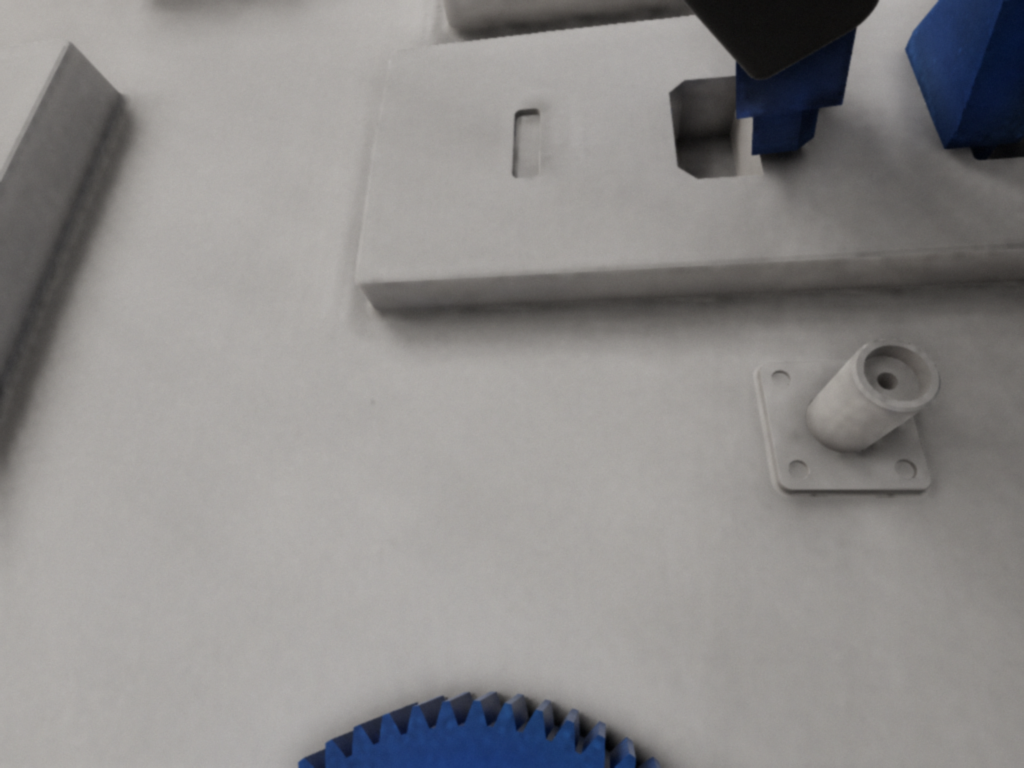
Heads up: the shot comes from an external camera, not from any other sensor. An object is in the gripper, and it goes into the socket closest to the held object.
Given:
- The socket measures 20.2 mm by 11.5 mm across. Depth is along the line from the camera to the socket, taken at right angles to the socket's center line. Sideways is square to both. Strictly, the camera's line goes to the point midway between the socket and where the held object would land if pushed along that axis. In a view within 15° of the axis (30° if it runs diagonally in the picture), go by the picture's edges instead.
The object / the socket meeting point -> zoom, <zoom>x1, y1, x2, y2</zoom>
<zoom>664, 0, 1024, 360</zoom>
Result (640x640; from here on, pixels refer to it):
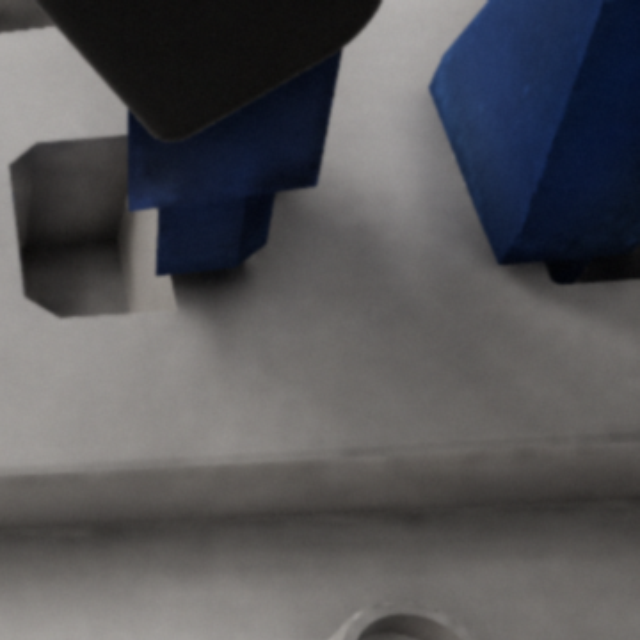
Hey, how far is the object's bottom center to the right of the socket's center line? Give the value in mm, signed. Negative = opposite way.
9.0
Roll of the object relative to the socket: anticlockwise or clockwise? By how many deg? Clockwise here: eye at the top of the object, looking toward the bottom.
10 degrees clockwise
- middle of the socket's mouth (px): [87, 222]
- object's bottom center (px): [212, 193]
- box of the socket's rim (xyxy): [11, 135, 172, 314]
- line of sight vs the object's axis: 48 degrees
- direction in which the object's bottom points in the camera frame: [0.34, 0.42, 0.85]
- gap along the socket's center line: 2.3 mm
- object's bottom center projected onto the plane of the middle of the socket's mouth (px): [204, 216]
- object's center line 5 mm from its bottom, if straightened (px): [231, 138]
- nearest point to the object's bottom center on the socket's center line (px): [92, 200]
